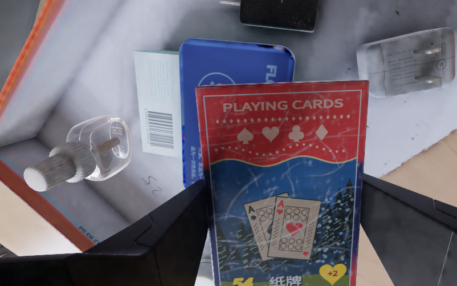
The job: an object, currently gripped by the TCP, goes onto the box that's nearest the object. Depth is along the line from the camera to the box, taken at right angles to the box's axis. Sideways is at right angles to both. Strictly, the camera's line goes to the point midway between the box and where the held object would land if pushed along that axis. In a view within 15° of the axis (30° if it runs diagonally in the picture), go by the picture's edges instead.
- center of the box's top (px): (231, 131)
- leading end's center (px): (278, 184)
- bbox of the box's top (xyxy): [176, 36, 296, 211]
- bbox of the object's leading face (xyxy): [203, 79, 349, 272]
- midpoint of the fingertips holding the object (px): (276, 187)
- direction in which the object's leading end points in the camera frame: [-0.04, -0.25, 0.97]
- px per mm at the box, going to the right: 1.8
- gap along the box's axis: 27 mm
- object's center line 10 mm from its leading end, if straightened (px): (276, 196)
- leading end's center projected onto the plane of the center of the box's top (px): (284, 159)
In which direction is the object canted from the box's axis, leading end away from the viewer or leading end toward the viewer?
away
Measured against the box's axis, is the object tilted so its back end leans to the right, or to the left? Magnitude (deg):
9° right
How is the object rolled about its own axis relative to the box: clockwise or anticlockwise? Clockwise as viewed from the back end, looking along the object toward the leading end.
anticlockwise
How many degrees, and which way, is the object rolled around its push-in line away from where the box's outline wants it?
7° counterclockwise.
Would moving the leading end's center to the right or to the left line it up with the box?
left
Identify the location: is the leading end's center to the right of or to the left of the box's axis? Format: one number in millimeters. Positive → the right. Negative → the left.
33
